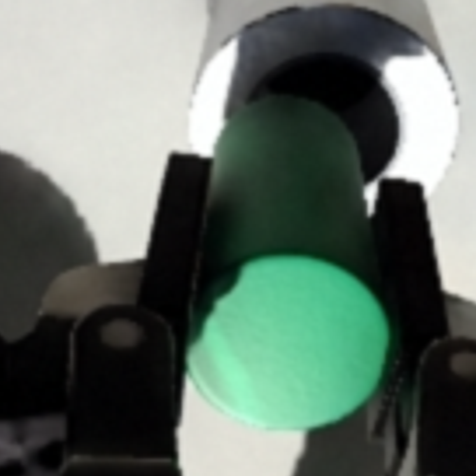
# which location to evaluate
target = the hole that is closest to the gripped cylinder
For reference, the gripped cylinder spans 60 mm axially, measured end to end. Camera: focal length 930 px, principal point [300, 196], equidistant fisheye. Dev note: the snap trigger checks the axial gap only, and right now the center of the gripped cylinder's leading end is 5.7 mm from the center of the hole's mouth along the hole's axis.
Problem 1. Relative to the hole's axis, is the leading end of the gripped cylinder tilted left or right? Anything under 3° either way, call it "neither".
neither
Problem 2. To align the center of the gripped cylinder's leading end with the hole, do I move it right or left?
Right
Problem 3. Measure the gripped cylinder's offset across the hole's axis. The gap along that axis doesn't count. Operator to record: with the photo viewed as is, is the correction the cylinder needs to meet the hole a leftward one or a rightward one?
Rightward
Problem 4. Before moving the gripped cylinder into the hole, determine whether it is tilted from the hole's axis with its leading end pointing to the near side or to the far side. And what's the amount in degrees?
9° to the far side
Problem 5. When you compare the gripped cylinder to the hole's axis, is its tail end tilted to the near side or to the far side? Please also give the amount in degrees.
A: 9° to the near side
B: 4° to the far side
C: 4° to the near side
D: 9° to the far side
A
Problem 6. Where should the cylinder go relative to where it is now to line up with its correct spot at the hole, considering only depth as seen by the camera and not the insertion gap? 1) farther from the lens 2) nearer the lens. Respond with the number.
2
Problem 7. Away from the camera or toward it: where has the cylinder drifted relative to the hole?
Away from it
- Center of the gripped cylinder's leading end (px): [284, 167]
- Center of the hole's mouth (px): [324, 131]
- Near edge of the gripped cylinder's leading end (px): [282, 94]
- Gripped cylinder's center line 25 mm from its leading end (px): [284, 225]
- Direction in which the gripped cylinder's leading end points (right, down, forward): [-0.02, -0.41, 0.91]
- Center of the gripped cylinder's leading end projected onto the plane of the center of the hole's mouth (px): [284, 152]
